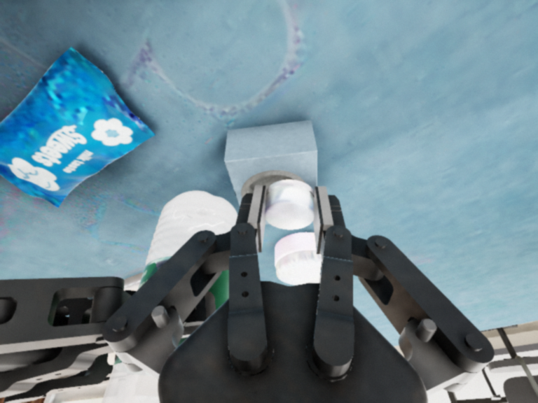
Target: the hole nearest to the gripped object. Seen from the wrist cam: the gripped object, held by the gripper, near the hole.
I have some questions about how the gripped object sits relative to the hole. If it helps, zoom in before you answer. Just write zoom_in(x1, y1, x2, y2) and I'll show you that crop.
zoom_in(230, 130, 370, 270)
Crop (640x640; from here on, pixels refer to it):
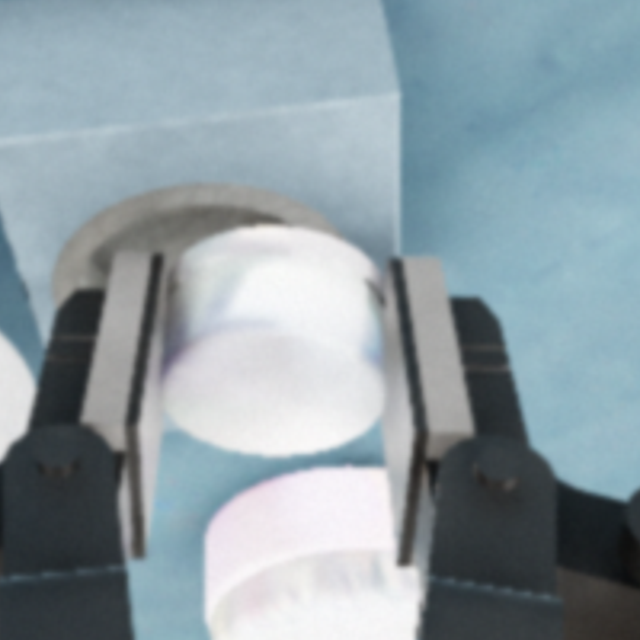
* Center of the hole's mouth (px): [204, 289]
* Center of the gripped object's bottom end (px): [275, 289]
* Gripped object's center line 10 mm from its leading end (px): [273, 346]
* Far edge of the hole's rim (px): [212, 364]
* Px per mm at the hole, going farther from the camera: 4.6
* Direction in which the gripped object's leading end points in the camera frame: [0.07, -0.80, 0.60]
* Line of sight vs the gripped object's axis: 51°
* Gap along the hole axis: 3.5 mm
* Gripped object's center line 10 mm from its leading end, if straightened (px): [280, 344]
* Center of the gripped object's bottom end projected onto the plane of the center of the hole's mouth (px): [273, 270]

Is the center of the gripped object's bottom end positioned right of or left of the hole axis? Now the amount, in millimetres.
10.0 mm right

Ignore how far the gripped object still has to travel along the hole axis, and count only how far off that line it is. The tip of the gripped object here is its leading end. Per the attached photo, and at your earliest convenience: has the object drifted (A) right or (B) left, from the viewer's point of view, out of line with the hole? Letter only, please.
A

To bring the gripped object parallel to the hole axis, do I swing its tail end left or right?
Right

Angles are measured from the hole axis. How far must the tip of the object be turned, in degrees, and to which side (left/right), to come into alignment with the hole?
6 degrees, left

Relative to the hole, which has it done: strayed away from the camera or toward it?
toward

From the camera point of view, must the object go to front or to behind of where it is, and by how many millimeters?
To behind, 3.1 mm
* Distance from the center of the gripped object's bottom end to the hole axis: 10.5 mm
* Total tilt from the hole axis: 6°
